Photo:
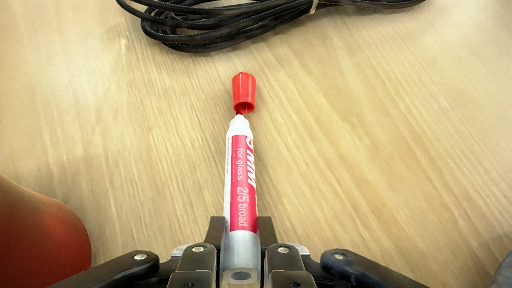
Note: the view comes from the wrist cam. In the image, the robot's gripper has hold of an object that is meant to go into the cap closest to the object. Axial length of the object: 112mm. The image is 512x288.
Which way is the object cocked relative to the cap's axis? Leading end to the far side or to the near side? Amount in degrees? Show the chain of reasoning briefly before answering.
If it were straight, the object would be seen about 55° from end-on
It's seen about 40° from end-on
Its rear end leans 55 - 40 = 15° to the near side, so its leading end points to the far side
So: 15 degrees to the far side
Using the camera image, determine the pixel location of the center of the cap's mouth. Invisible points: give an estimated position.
(244, 107)
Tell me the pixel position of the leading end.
(238, 111)
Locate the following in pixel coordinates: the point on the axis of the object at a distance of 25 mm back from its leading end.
(238, 137)
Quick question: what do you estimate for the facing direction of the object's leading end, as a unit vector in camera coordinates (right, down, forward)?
[-0.04, -0.71, 0.70]
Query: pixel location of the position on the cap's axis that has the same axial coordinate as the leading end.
(244, 112)
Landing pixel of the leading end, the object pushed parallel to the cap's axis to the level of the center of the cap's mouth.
(238, 106)
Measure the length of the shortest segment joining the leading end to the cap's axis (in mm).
4.3
